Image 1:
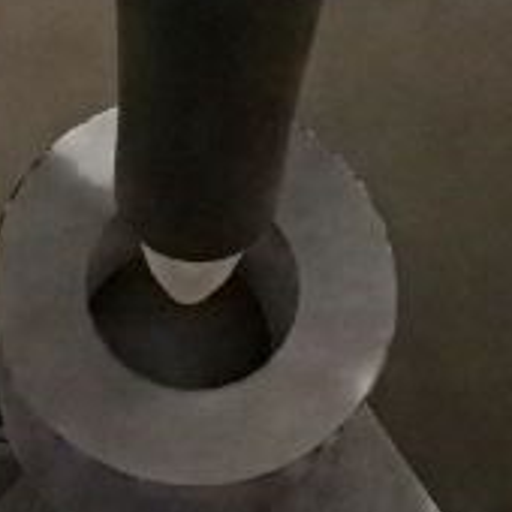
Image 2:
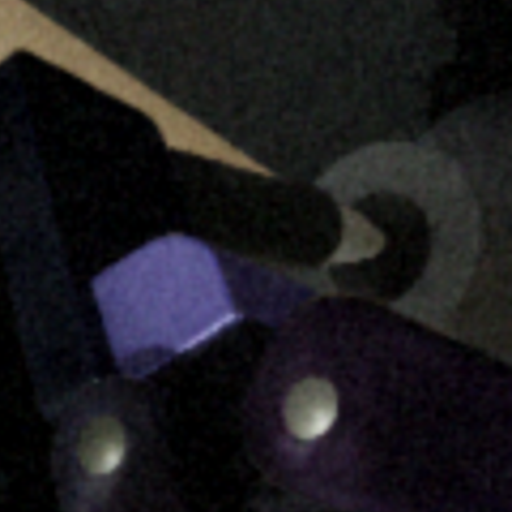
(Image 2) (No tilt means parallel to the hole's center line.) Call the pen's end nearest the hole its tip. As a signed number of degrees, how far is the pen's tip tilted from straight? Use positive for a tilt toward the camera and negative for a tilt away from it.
-3.9°

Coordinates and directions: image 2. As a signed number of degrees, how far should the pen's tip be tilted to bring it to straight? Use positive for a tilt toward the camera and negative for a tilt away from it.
+3.9°

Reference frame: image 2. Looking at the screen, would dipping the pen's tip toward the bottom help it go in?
Yes

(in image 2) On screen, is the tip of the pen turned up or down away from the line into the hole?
up

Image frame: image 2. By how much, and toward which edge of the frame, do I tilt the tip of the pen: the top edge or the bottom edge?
5.8° toward the bottom edge
